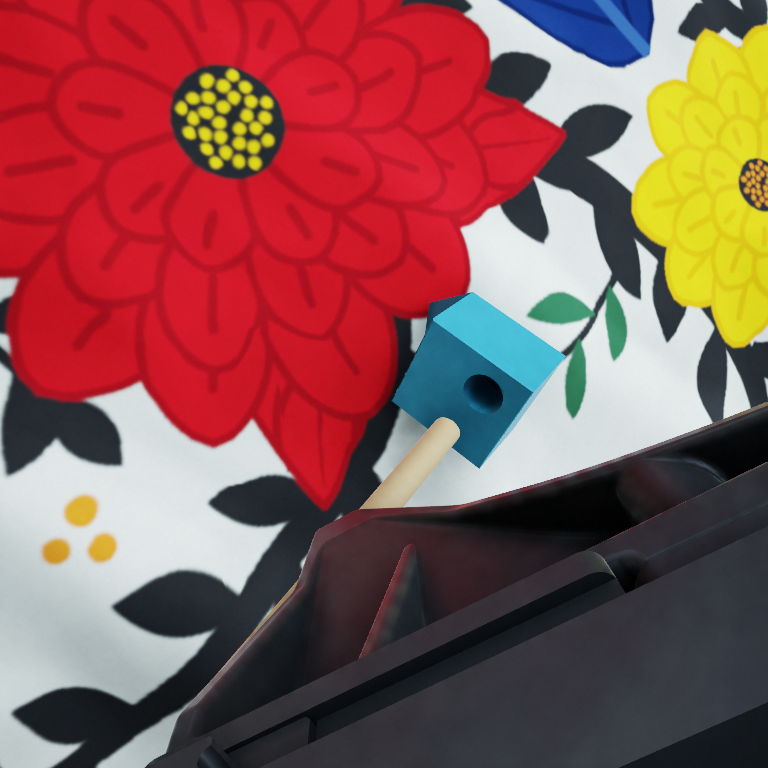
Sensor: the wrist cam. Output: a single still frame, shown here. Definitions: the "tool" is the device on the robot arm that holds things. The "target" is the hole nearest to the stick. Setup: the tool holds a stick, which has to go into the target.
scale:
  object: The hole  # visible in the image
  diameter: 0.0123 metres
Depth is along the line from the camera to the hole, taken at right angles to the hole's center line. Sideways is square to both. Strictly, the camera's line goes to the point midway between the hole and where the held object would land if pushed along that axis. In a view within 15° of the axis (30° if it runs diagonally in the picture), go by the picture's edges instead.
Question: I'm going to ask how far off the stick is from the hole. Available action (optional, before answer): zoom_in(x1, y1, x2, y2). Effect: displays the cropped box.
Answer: zoom_in(380, 340, 540, 500)
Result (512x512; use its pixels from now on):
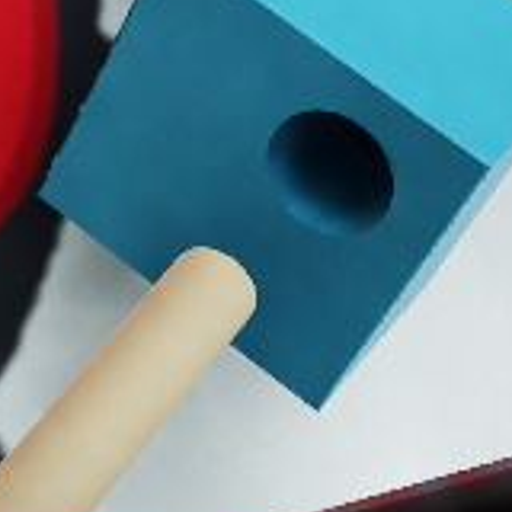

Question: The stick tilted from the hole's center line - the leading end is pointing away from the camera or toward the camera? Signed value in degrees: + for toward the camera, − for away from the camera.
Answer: 11

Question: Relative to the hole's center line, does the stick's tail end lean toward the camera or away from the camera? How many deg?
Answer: away, 11°

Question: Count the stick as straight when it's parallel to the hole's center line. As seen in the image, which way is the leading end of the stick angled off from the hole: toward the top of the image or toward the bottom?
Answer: top

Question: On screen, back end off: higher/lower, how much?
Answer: Lower, 5°

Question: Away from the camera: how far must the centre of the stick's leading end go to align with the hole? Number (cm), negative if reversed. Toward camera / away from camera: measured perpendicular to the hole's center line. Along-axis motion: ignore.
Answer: -0.50

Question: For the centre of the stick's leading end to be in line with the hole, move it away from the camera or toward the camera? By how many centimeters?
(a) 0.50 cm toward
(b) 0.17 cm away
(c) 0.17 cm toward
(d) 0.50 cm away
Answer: a
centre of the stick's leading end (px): (219, 280)
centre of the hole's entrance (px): (329, 173)
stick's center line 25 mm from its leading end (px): (57, 474)
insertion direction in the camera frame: [0.55, -0.40, 0.74]
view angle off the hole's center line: 36°
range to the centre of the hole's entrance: 17.7 cm
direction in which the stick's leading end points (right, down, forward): [0.56, -0.56, 0.61]
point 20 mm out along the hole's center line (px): (224, 274)
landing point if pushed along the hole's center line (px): (297, 204)
